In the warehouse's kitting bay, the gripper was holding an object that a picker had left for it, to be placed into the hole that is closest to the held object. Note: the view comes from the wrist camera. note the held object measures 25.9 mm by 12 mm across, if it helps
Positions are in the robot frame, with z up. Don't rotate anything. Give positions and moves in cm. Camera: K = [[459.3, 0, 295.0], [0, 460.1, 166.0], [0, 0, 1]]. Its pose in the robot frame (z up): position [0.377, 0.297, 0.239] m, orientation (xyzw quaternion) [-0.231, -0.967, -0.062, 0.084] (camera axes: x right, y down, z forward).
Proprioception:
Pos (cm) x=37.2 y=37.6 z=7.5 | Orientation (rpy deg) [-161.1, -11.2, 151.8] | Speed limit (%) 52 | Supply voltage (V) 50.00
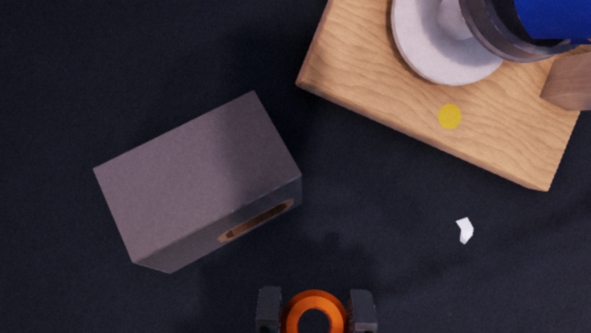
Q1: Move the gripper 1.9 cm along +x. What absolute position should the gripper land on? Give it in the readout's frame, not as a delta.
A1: x=39.1 y=37.6 z=7.5
